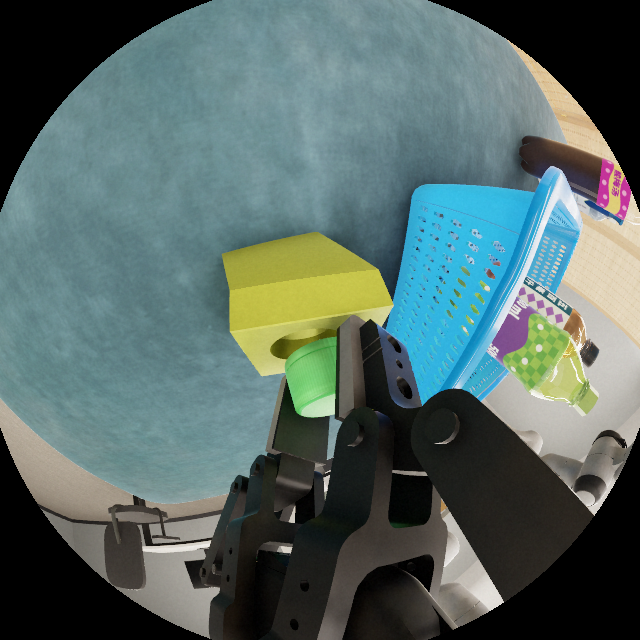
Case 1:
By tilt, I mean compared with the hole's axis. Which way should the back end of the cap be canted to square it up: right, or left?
It should be canted left.

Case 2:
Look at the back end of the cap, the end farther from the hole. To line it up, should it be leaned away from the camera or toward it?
Away

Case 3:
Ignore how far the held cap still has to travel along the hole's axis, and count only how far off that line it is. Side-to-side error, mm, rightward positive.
5.5 mm

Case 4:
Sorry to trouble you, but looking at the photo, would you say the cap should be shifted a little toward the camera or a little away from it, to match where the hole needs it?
away
